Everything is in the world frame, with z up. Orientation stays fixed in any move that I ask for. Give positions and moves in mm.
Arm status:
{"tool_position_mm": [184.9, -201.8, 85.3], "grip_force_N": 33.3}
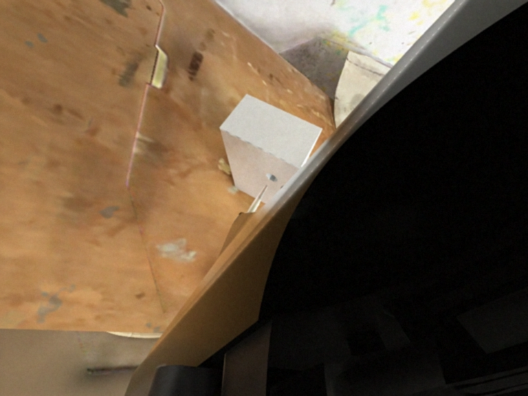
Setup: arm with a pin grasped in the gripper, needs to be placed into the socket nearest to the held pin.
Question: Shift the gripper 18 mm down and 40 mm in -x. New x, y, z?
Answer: [144.9, -201.8, 67.3]
